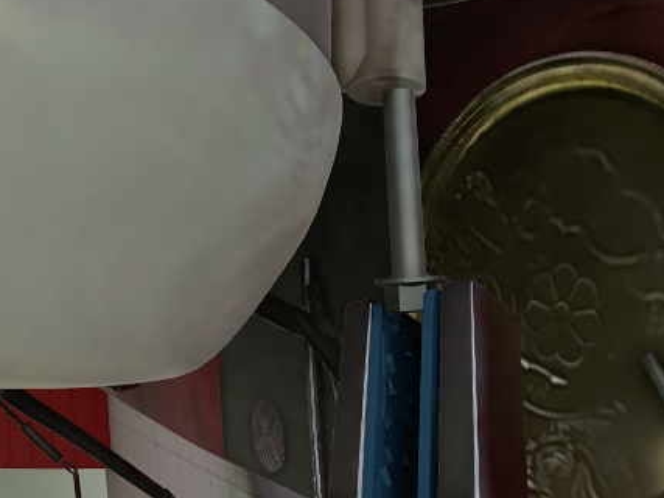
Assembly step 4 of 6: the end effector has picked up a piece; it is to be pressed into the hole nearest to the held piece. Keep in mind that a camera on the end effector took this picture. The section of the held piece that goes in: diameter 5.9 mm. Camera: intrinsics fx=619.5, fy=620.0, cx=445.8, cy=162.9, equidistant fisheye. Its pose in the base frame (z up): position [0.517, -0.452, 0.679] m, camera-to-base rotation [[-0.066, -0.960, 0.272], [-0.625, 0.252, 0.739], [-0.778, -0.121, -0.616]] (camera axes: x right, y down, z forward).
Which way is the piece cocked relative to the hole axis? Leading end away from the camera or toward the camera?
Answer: Toward
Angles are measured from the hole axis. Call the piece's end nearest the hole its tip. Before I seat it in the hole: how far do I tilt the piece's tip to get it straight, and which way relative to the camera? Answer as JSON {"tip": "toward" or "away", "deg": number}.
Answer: {"tip": "away", "deg": 4}
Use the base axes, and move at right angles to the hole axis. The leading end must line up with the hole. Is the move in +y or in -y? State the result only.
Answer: +y
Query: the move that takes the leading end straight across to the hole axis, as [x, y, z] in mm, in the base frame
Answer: [0.0, 3.6, 0.3]
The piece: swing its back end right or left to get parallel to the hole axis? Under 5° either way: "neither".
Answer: neither
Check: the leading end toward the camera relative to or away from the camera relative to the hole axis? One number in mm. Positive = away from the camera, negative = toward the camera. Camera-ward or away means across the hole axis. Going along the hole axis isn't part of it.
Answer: -2.8
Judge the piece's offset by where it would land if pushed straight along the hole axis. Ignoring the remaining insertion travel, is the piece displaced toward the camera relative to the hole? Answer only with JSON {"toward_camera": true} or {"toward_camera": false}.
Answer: {"toward_camera": true}
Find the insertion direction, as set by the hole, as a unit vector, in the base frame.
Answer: [1.00, 0.00, 0.00]
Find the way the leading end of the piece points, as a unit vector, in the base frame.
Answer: [1.00, -0.05, 0.05]
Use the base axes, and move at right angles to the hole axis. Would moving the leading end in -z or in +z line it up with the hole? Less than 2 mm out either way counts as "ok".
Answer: ok
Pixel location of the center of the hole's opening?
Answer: (386, 92)
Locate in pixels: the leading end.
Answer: (398, 90)
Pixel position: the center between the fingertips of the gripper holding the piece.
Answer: (433, 313)
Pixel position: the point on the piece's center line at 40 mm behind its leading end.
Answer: (411, 312)
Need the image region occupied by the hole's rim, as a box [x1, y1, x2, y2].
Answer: [369, 85, 403, 99]
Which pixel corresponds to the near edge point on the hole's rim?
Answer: (385, 85)
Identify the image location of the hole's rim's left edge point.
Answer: (368, 93)
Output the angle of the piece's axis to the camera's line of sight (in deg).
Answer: 71°
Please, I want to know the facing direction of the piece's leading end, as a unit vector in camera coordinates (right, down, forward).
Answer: [-0.07, -0.98, 0.21]
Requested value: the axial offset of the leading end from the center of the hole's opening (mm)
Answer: 0.9 mm
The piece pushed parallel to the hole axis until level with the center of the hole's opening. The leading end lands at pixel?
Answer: (398, 86)
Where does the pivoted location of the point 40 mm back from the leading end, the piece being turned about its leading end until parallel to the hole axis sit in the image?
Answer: (409, 312)
